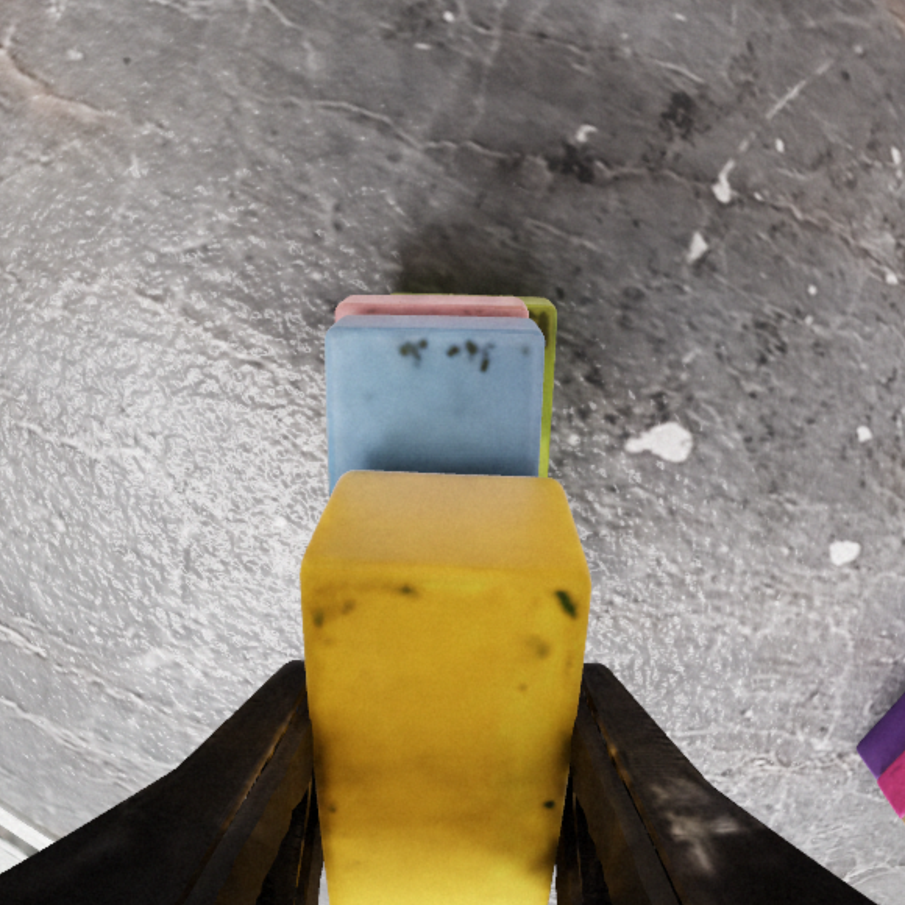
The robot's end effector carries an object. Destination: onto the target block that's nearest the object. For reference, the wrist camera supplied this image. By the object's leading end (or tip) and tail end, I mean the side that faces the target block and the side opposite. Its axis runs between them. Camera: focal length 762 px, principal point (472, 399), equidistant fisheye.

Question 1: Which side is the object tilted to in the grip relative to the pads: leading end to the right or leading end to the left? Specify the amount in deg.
0°
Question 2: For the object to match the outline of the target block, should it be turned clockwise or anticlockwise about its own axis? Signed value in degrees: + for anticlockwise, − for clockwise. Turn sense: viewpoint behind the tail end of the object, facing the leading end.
1
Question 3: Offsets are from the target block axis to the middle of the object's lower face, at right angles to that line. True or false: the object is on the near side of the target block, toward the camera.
False
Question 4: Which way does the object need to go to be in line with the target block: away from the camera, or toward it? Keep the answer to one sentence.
It needs to go toward the camera.
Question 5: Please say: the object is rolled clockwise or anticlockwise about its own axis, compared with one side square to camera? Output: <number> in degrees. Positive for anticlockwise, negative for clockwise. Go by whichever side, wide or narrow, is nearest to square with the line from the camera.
1
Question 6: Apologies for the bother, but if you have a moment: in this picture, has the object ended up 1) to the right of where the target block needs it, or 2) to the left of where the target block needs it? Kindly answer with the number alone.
1
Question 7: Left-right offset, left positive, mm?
-3.0 mm
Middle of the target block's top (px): (431, 548)
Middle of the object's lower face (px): (445, 661)
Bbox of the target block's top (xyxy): [321, 326, 547, 724]
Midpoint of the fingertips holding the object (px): (443, 714)
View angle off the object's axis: 33°
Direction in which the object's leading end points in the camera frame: [-0.01, -0.23, 0.97]
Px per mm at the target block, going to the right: 7.2
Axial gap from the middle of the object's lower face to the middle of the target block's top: 3.4 mm
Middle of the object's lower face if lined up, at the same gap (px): (430, 559)
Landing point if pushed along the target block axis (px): (446, 649)
